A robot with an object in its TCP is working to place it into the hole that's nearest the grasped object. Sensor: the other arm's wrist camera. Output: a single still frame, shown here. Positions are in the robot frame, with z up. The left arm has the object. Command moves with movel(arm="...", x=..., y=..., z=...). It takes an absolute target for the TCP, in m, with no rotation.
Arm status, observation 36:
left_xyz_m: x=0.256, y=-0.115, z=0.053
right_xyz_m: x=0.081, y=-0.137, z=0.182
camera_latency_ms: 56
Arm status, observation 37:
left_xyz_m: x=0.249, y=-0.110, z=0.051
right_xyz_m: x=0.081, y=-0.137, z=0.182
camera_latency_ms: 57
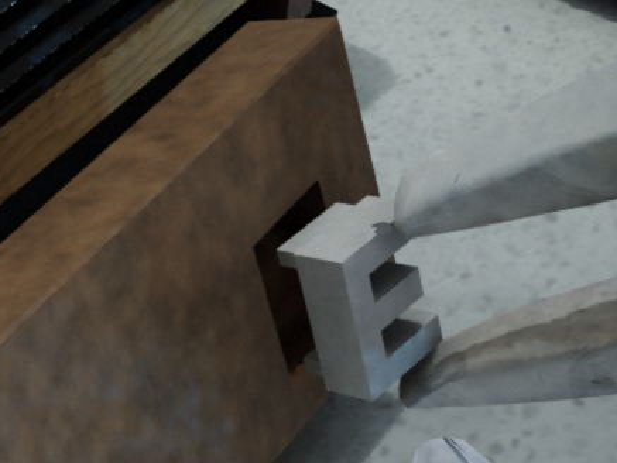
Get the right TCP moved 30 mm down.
movel(arm="right", x=0.081, y=-0.137, z=0.152)
